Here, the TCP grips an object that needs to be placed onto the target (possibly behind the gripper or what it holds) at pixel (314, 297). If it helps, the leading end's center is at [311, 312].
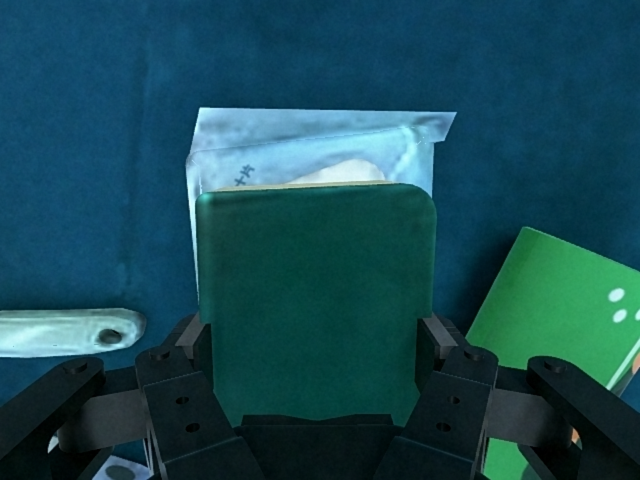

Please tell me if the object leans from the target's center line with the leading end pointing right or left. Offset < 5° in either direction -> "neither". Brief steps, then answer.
Leading end at [311, 312]
30 mm back along its center line: [315, 343]
If it were straight, that would be at [304, 344]
The difference has a component of 10.8 px right
At about 2.96 px/mm, that's 10.8 / 2.96 = 3.6 mm
Its tail end leans asin(3.6 / 30) = 7° that way, so its leading end points left
=> left
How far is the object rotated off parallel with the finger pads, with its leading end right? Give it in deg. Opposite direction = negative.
-3
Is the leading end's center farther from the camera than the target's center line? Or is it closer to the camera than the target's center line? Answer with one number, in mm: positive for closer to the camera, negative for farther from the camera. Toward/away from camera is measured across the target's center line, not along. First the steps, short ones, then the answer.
Leading end at [311, 312], target at [314, 297]
Gap along the axis ≈ 18.2 mm
Pushed straight on, it lands at [314, 297]
Its miss has a component of 0.6 px farther from the camera
Scale that way ≈ 2.1 px/mm
Offset = 0.6 / 2.1 = 0.3 mm
=> -0.3
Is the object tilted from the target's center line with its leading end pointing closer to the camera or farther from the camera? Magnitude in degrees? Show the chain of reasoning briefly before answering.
If it were straight, the object would be seen about 22° from end-on
It's seen about 20° from end-on
Its tail end leans 22 - 20 = 2° closer to the camera, so its leading end points farther from the camera
=> 2° farther
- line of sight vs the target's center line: 19°
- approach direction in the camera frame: [0.06, -0.19, 0.98]
